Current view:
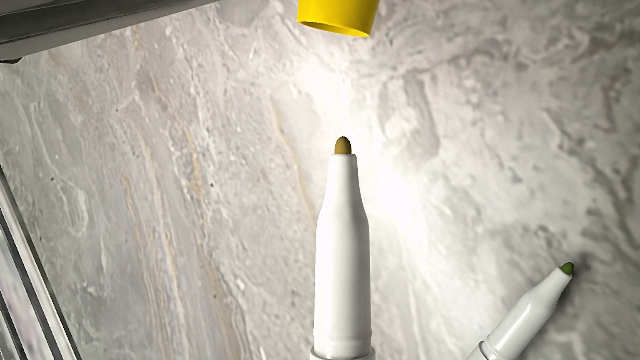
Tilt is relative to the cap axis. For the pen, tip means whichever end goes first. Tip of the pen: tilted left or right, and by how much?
Left by 11°

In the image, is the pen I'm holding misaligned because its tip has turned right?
No

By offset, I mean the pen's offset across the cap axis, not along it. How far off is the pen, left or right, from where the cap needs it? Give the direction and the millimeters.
4.4 mm right

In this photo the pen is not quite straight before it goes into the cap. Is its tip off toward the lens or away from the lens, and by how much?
Away from the lens, 5°
